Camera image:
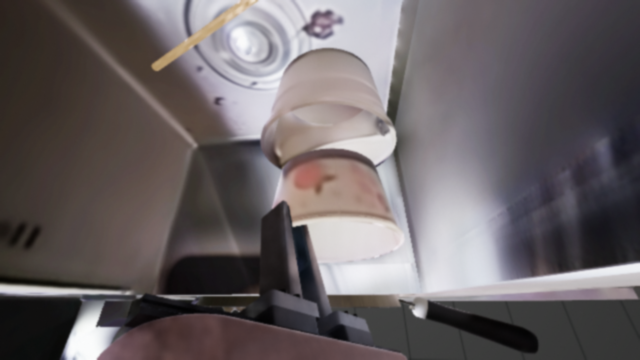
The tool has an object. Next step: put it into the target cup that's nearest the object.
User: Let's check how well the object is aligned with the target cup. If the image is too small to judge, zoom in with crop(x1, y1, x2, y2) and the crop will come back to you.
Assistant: crop(210, 40, 430, 260)
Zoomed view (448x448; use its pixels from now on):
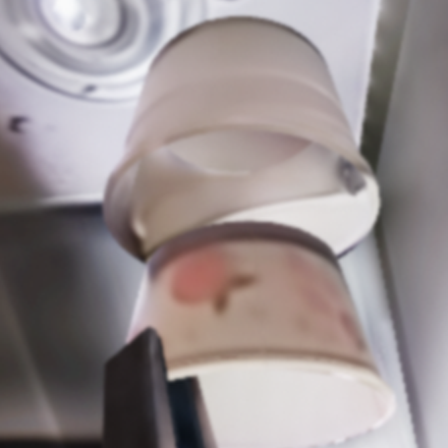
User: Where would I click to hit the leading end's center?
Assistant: (241, 282)
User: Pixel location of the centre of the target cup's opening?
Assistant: (240, 223)
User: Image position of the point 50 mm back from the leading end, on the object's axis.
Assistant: (246, 383)
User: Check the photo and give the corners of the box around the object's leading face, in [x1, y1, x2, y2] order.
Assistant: [144, 220, 339, 326]
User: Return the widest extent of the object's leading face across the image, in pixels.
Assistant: 196 px
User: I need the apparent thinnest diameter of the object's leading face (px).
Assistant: 106 px
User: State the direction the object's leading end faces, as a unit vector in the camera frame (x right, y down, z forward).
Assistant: [-0.02, -0.85, 0.53]
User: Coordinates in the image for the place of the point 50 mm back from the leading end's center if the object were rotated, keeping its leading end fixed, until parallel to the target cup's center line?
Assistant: (244, 386)
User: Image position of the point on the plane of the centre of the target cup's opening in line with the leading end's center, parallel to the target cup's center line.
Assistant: (240, 232)
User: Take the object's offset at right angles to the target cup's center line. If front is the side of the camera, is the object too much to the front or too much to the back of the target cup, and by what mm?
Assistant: Too much to the back, 7.9 mm.
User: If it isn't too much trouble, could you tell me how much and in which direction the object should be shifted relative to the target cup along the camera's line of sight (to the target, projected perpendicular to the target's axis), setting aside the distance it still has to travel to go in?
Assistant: 7.9 mm toward the camera
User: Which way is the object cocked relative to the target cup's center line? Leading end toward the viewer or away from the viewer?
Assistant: Away
